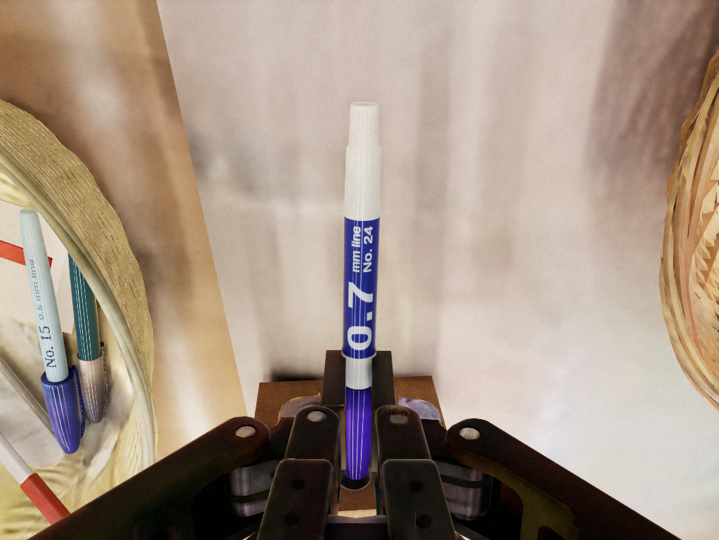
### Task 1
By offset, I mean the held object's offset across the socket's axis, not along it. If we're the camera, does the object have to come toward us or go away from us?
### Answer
toward us

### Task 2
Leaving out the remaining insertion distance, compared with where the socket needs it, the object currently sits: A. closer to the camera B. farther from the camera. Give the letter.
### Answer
B

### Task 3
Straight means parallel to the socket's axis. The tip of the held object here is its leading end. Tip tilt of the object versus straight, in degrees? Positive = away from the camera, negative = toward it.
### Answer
-6°

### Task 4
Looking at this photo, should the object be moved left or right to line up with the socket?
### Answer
It should be moved left.

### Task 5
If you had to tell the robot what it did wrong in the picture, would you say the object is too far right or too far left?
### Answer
I'd say it's too far right.

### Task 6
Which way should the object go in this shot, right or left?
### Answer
It should go left.
